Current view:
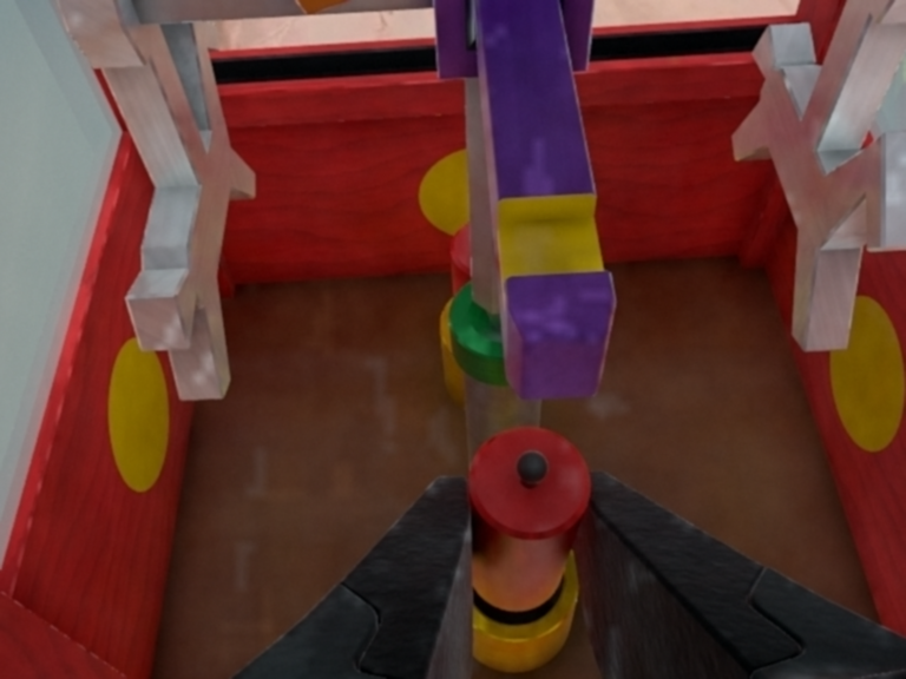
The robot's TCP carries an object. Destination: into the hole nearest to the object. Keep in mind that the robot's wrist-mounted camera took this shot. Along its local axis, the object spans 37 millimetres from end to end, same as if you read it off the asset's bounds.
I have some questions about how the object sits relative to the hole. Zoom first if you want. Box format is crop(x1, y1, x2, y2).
crop(320, 319, 680, 679)
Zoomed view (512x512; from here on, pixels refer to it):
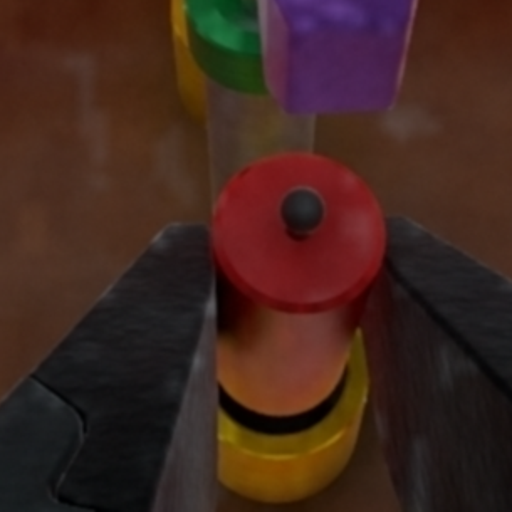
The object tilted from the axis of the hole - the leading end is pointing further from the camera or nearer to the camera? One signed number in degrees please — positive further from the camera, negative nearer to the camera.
3
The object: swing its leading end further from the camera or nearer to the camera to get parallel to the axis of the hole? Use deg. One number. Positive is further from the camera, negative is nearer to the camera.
-3
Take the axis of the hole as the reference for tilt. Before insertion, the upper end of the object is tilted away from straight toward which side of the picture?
Right
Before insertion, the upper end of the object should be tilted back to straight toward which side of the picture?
Left
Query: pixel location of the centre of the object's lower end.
(277, 348)
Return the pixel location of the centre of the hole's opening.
(276, 363)
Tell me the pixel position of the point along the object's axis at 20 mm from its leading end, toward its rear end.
(289, 279)
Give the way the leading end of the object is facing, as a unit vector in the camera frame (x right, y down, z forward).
[0.01, 0.53, 0.85]
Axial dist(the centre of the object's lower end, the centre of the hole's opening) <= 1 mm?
no
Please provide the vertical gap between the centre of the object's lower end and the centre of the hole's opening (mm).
6.4 mm
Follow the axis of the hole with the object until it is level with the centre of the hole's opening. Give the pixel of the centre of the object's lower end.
(276, 369)
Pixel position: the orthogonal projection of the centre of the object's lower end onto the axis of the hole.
(277, 342)
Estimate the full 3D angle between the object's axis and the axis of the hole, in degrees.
4 degrees
